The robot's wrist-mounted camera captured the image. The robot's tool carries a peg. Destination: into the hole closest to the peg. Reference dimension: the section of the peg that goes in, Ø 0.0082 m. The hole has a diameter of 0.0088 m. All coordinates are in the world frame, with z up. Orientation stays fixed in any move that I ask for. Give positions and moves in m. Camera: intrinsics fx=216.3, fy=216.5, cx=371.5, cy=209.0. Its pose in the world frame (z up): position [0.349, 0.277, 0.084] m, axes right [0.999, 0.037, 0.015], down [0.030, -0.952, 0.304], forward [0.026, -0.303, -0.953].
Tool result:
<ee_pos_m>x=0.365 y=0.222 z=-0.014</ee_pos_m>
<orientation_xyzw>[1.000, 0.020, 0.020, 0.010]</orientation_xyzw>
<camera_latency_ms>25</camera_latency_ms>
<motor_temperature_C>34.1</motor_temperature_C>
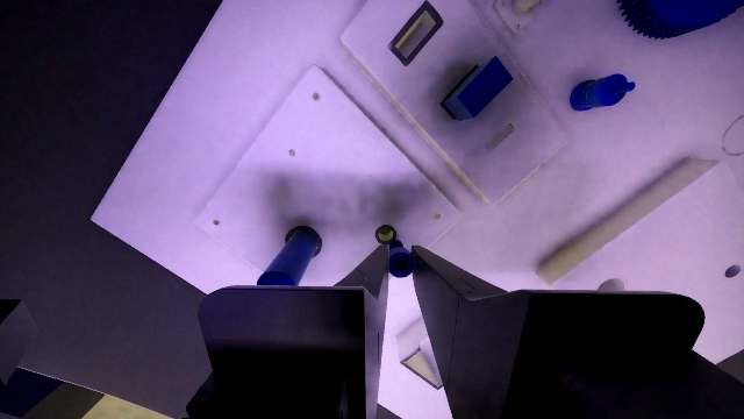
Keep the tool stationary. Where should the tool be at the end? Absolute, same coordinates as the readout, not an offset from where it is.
x=0.365 y=0.222 z=-0.014
